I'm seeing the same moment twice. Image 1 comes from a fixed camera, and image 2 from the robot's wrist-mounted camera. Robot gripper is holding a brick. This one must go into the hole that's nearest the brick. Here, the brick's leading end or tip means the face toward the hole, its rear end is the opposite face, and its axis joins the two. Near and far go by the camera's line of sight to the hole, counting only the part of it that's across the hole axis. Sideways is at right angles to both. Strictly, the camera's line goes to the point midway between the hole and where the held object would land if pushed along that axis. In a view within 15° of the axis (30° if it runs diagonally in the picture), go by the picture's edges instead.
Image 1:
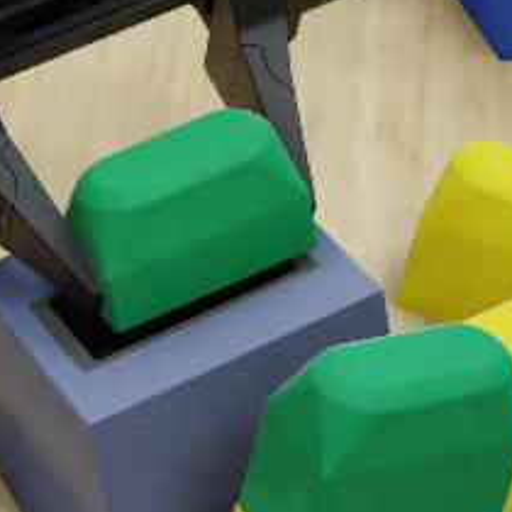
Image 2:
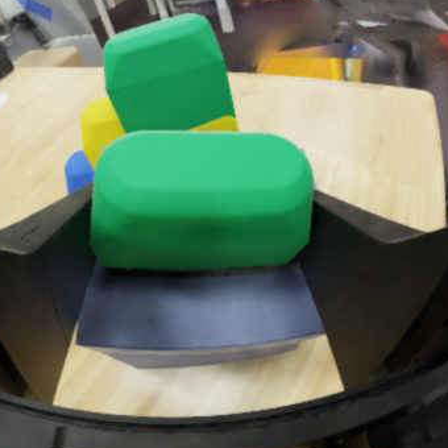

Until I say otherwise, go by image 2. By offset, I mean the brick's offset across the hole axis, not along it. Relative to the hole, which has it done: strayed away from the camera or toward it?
toward
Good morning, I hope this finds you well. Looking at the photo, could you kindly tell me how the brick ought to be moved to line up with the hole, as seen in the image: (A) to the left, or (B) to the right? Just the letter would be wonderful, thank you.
B
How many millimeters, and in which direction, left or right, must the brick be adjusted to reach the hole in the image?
7.3 mm, right
